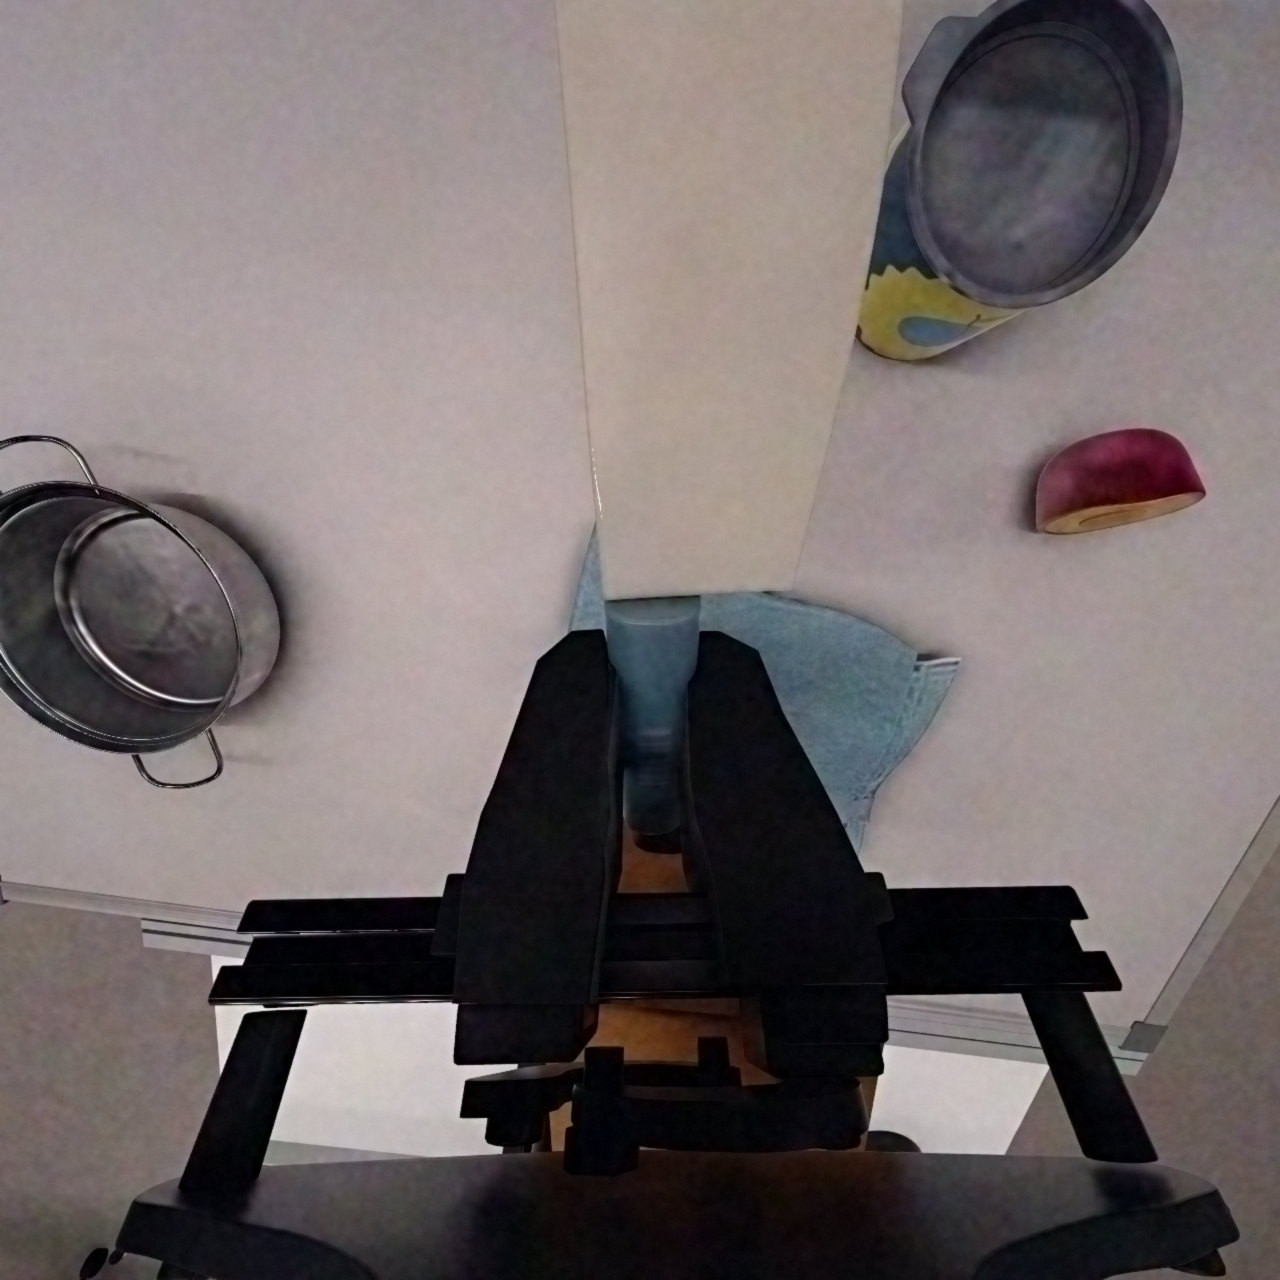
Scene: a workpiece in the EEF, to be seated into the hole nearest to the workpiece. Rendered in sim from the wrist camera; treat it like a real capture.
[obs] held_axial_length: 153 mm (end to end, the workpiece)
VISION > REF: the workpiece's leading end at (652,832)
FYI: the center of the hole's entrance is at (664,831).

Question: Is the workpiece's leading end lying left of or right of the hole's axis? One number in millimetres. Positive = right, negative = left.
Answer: -2.7

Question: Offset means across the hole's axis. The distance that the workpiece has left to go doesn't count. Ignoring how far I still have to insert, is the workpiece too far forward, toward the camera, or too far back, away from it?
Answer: It's too far forward.

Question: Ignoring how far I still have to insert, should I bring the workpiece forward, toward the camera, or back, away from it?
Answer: I should bring it back.

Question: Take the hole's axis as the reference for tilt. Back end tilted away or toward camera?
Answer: toward

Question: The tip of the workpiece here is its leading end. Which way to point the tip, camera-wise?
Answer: Toward the camera.

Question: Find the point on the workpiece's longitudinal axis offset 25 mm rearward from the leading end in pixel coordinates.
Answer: (652,772)

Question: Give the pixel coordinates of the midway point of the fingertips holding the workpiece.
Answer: (651,665)

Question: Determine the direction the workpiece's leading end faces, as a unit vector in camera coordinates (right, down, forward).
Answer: [0.02, 0.75, 0.66]

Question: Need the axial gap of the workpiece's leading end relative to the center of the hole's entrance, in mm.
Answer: 3.9

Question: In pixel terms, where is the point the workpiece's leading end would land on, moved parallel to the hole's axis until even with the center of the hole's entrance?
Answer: (652,846)

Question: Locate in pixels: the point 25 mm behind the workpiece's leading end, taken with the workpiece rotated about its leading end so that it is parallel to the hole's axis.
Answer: (653,736)
